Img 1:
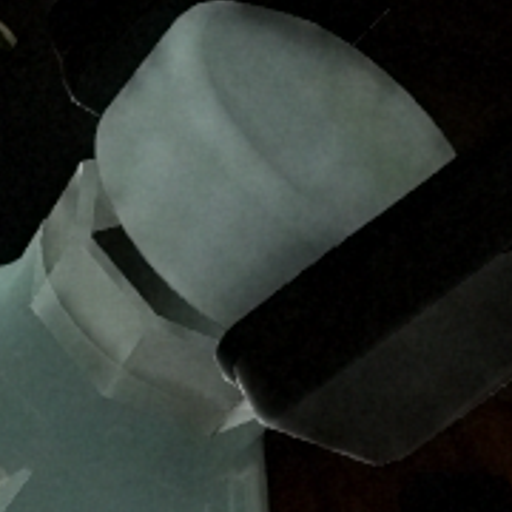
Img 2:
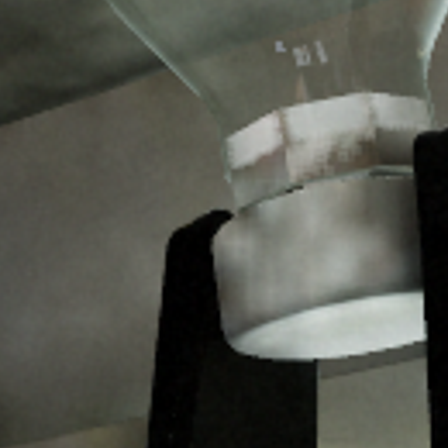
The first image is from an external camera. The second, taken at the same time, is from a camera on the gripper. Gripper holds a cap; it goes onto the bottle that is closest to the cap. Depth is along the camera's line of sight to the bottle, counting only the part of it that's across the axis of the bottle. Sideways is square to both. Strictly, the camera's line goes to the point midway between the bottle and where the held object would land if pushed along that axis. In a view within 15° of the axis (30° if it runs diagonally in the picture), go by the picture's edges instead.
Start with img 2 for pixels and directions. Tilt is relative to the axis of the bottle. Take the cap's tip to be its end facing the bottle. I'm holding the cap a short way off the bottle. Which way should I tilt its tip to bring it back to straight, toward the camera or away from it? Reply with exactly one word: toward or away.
toward
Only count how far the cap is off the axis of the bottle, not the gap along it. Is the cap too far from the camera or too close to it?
Too close to the camera, by 2.0 mm.
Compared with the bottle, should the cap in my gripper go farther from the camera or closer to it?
It should go farther from the camera.
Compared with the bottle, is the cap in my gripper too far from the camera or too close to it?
It's too close to the camera.
